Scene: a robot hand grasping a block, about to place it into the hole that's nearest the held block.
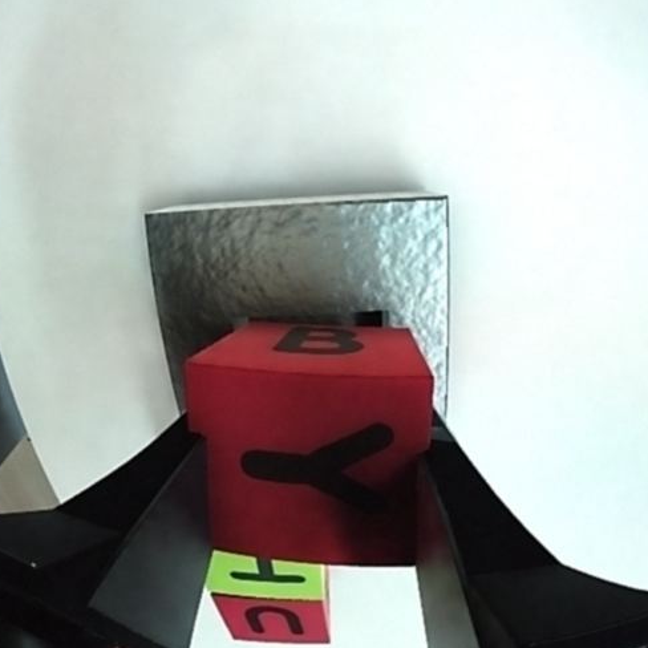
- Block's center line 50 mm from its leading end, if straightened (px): [327, 511]

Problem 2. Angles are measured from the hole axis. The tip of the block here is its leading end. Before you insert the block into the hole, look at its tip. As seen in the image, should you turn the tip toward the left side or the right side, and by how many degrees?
The left side, 5 degrees

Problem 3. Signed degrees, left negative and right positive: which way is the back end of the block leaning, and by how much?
-5°
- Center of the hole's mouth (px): [316, 383]
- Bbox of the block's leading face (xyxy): [250, 320, 409, 467]

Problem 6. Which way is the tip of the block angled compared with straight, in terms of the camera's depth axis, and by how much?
Away from the camera, 10°

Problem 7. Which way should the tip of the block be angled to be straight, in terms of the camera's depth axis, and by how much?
Toward the camera, 10°

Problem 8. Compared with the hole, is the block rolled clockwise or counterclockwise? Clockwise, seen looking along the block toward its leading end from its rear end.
Clockwise
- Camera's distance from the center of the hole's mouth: 14.5 cm
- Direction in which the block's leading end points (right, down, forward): [0.01, 0.05, 1.00]
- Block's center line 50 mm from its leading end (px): [306, 479]

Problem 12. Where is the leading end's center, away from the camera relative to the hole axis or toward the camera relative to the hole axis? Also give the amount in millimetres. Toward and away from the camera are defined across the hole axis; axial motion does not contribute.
Away, 0.6 mm
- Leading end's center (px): [327, 399]
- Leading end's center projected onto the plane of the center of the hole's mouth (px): [327, 385]
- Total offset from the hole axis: 4.1 mm
